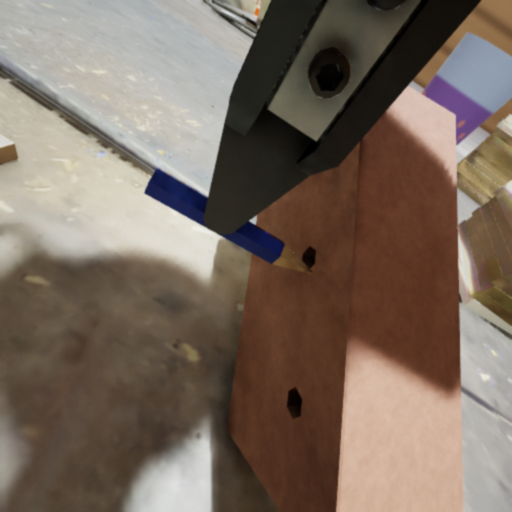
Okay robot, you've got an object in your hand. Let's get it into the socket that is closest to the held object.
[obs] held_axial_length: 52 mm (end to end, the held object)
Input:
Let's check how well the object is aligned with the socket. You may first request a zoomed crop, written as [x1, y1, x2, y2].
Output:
[210, 210, 350, 350]
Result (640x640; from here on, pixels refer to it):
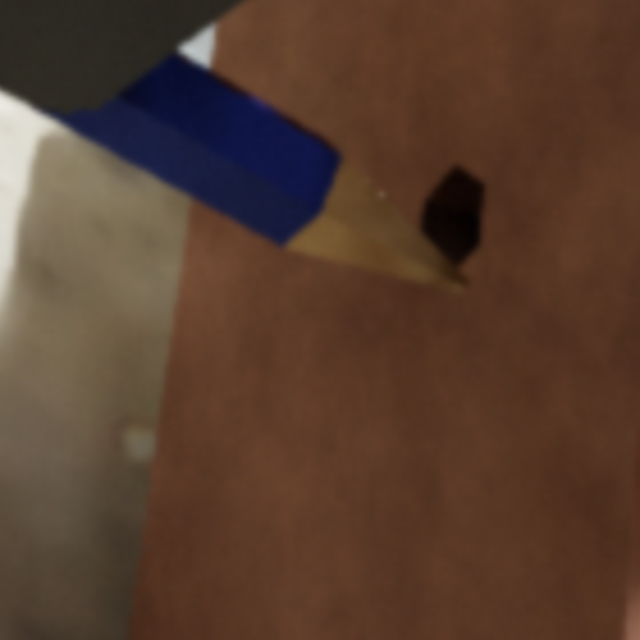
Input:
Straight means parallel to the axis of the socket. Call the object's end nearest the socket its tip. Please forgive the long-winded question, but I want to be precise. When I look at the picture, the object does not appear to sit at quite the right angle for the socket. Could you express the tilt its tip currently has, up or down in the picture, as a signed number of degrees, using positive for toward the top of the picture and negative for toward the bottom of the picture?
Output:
-15°
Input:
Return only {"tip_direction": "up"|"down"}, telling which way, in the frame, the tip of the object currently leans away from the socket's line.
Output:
{"tip_direction": "down"}
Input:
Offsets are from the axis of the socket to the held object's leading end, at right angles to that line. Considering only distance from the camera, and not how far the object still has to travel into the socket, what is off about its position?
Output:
It is too close to the camera
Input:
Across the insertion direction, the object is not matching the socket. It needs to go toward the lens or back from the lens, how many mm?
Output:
Back from the lens, 7 mm.
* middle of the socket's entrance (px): [450, 222]
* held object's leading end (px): [463, 284]
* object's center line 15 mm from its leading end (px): [285, 181]
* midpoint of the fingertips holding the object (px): [26, 77]
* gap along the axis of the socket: 0.002 m
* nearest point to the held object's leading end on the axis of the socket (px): [422, 215]
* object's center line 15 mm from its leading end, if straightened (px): [265, 241]
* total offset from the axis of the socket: 0.008 m
